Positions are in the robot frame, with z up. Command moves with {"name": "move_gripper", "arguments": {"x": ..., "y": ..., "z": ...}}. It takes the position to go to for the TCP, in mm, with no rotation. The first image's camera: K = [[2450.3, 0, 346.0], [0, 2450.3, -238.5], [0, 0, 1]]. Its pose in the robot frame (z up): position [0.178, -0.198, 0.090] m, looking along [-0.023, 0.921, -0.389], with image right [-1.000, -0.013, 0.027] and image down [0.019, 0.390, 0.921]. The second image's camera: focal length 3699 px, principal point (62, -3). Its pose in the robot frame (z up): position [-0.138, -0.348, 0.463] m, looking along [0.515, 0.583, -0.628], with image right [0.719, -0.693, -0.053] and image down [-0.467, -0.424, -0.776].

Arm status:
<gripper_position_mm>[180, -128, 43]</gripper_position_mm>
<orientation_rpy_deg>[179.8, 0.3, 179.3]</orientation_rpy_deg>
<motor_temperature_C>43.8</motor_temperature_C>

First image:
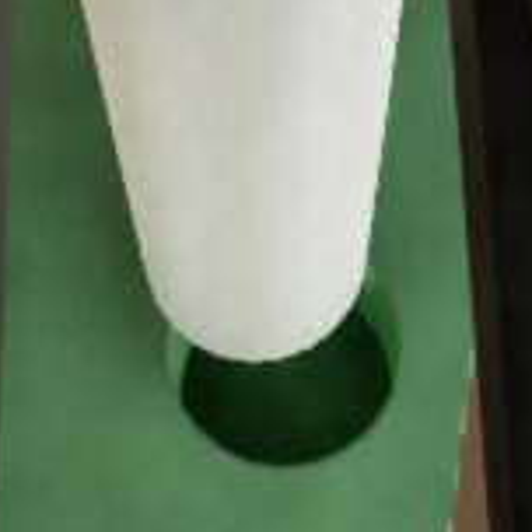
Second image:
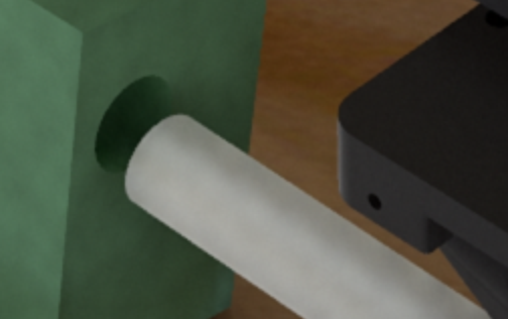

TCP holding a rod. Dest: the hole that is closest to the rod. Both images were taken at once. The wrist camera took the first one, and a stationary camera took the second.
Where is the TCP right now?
[180, -128, 43]

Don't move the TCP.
{"name": "move_gripper", "arguments": {"x": 180, "y": -128, "z": 43}}
